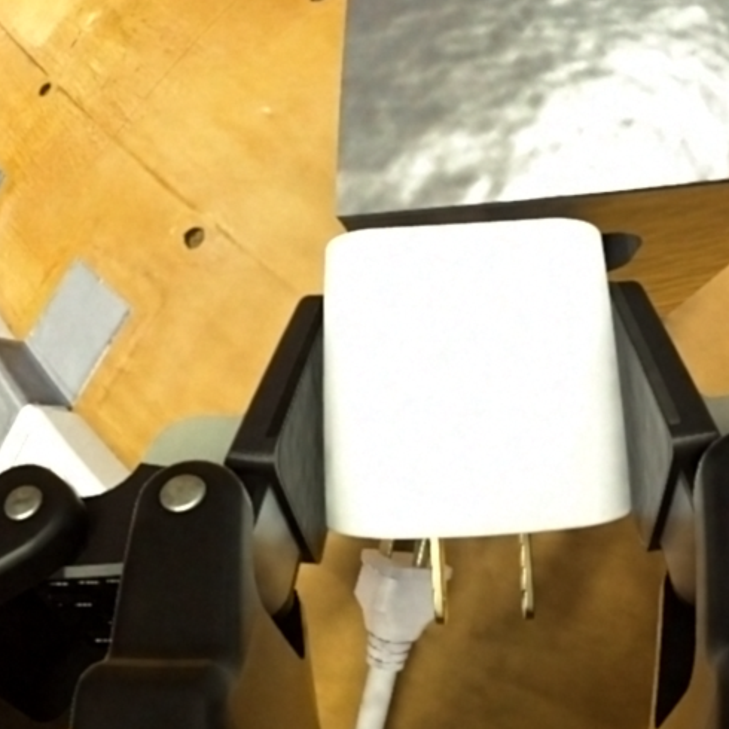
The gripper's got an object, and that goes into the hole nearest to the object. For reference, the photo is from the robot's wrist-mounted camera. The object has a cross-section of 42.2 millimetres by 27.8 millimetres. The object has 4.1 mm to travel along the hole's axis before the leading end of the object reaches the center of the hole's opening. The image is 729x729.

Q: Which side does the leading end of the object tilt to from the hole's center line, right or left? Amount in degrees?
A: Right, 1°
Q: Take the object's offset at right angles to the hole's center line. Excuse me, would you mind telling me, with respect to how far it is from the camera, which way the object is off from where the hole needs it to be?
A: Too near the camera
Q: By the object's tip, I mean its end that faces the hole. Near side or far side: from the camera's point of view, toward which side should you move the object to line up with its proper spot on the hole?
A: Far side
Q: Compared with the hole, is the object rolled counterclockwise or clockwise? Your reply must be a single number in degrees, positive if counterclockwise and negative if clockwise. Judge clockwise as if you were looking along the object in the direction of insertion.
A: -3
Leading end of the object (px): (464, 255)
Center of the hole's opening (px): (531, 264)
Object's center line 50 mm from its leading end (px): (482, 573)
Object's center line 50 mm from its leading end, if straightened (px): (489, 571)
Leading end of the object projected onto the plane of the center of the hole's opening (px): (462, 231)
